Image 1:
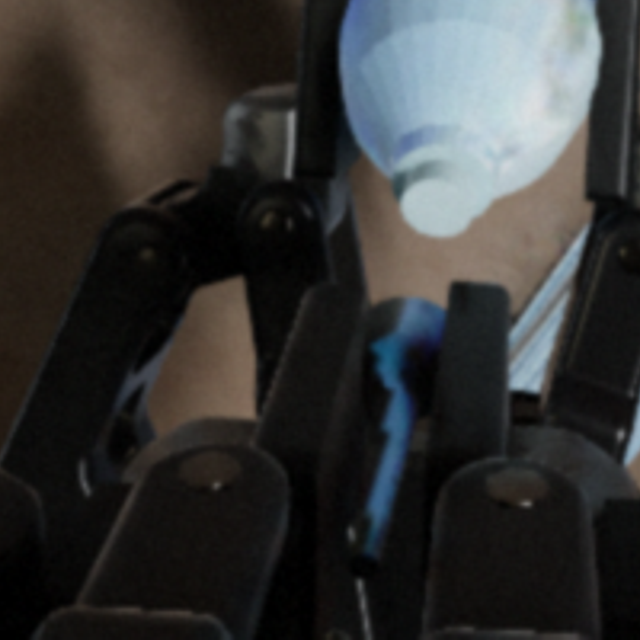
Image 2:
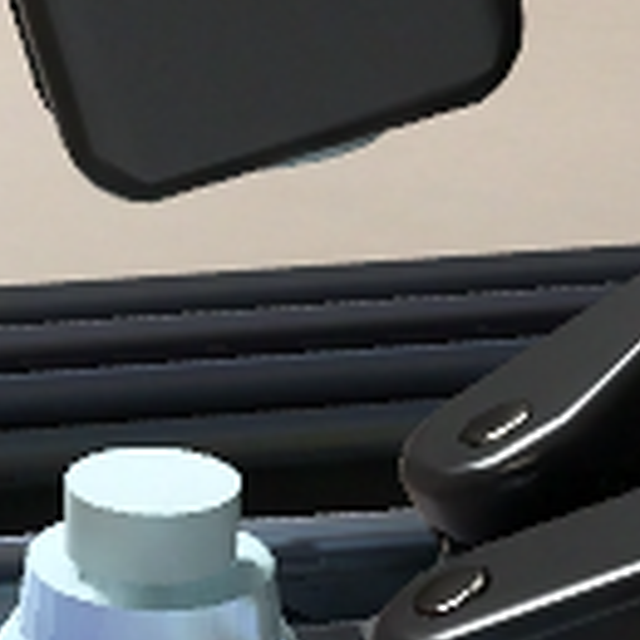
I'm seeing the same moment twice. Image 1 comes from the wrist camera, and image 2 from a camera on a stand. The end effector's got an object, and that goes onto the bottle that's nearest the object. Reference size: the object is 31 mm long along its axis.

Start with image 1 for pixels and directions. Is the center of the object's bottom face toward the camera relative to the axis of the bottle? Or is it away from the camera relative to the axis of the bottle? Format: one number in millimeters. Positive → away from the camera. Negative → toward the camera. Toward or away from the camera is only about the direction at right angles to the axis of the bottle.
+4.4
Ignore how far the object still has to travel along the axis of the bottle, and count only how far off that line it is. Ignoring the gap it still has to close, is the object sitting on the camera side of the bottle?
No
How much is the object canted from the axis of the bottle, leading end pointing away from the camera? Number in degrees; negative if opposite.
+8
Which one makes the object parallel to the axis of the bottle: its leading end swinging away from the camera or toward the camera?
Toward
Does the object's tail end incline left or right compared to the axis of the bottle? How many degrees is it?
0°
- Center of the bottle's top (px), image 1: (437, 208)
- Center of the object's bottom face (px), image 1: (408, 345)
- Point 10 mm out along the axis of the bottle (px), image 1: (424, 264)
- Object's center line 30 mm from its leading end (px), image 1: (364, 550)
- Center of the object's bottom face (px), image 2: (254, 135)
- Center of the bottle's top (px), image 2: (152, 480)
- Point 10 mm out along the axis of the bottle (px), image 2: (159, 295)
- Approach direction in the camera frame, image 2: [-0.02, 0.92, 0.40]
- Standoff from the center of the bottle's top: 18.5 mm
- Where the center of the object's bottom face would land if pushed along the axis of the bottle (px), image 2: (238, 484)
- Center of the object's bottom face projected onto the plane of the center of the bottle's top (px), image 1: (432, 235)
